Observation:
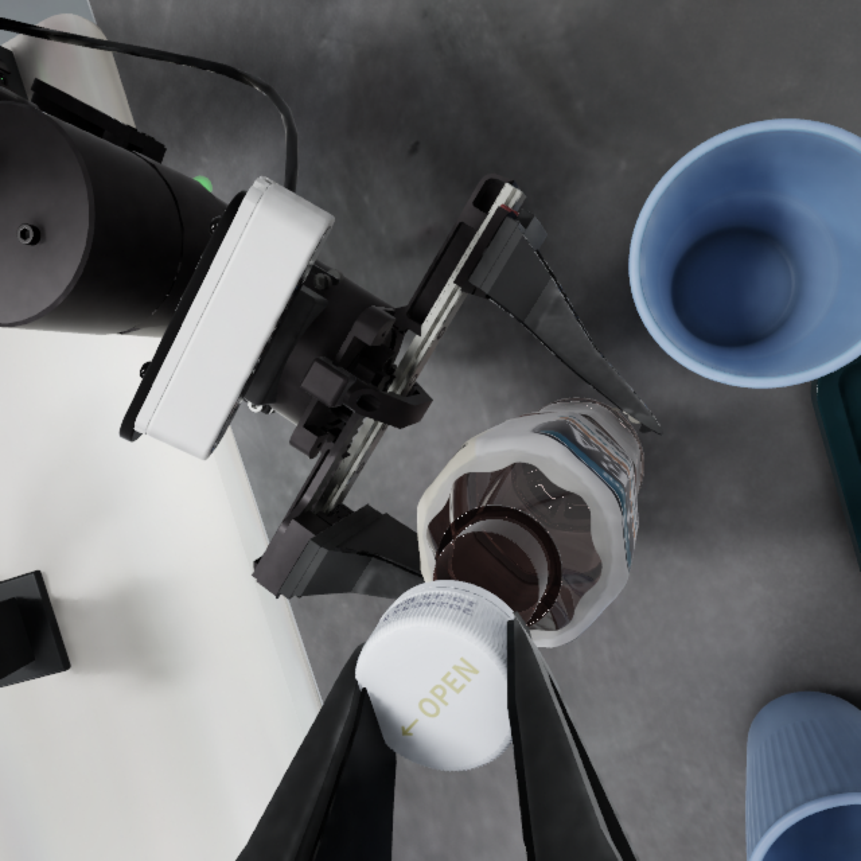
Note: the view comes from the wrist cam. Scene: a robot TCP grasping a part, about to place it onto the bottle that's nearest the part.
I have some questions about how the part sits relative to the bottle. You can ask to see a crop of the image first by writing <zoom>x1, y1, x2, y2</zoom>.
<zoom>360, 450, 730, 820</zoom>
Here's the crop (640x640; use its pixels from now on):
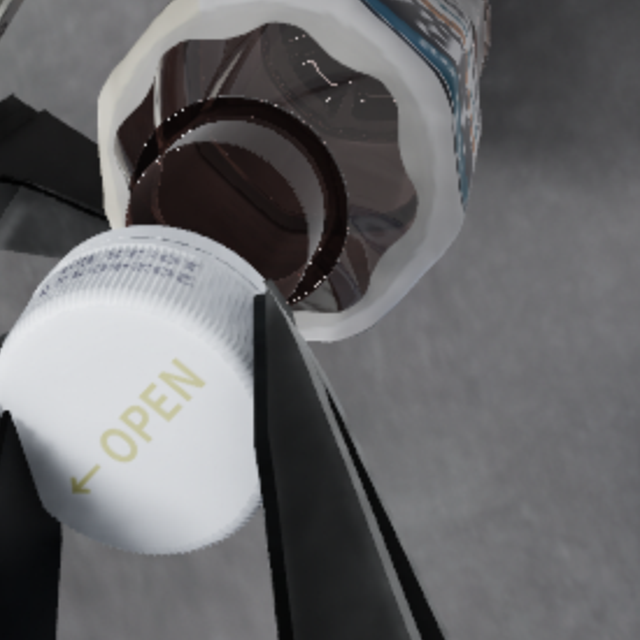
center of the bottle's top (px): x=214, y=234
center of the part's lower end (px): x=164, y=349
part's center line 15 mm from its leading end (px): x=128, y=429
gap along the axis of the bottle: 25 mm
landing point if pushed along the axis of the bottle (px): x=215, y=273

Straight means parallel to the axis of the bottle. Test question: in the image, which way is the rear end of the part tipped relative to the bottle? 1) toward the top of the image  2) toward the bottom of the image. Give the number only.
2

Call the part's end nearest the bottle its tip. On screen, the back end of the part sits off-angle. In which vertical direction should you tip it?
Up

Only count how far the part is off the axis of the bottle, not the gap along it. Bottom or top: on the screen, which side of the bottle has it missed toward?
bottom

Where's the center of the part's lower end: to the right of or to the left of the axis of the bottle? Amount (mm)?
0 mm
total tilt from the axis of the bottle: 9 degrees
